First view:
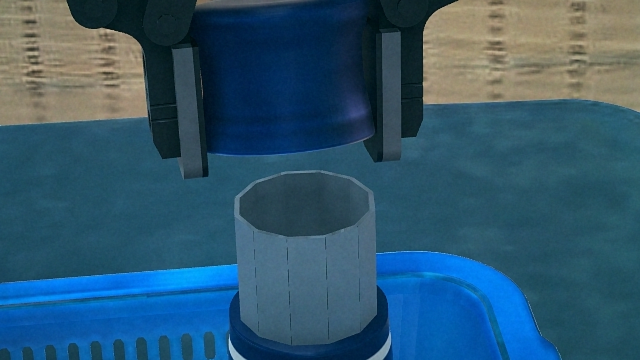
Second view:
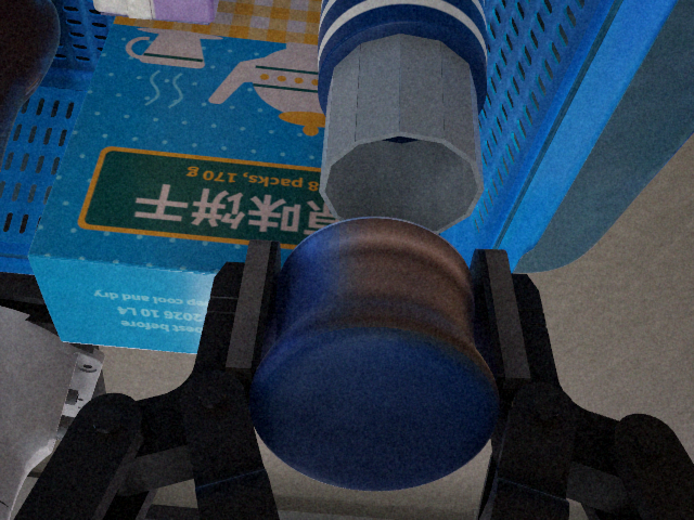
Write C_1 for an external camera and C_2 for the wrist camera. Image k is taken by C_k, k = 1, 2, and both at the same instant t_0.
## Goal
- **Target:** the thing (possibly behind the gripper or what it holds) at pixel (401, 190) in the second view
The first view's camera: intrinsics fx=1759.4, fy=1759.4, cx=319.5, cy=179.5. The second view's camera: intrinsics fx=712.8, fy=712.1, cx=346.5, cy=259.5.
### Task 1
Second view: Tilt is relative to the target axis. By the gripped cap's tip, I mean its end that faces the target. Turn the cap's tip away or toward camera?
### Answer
toward
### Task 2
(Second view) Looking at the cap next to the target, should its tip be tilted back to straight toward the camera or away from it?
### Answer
Its tip should be tilted back toward the camera.
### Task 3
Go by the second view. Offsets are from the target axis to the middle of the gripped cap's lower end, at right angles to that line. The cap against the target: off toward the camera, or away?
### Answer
away
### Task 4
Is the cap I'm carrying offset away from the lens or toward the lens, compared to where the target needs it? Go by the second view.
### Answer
It's offset away from the lens.
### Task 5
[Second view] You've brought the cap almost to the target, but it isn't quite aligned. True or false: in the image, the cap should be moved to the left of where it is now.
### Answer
False
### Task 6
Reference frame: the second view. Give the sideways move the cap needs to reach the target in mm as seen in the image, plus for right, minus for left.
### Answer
+6 mm
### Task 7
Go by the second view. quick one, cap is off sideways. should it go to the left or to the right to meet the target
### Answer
to the right
